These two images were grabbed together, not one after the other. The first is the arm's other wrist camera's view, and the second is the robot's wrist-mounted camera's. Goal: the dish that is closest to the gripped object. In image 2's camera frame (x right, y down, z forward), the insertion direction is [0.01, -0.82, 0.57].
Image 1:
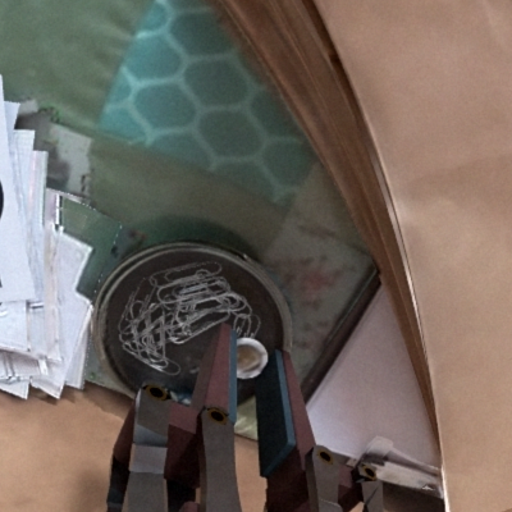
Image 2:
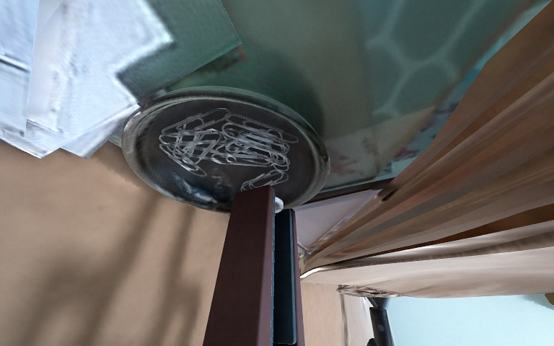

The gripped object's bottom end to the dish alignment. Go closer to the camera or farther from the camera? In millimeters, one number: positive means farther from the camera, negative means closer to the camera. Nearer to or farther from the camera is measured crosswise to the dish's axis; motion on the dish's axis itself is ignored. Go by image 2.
-17.9

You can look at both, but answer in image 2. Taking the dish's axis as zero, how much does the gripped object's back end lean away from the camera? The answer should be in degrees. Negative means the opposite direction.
-1
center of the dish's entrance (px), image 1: [190, 339]
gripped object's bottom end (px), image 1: [244, 357]
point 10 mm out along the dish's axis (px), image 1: [188, 351]
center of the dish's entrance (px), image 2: [233, 178]
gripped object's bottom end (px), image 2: [265, 203]
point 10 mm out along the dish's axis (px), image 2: [230, 197]
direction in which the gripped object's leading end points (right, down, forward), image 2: [0.01, -0.81, 0.58]
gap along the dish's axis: 3.2 mm
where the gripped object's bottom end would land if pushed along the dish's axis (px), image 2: [265, 198]
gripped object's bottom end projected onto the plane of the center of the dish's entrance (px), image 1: [244, 353]

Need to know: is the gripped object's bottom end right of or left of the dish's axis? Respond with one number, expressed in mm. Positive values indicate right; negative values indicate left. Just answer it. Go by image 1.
24.7
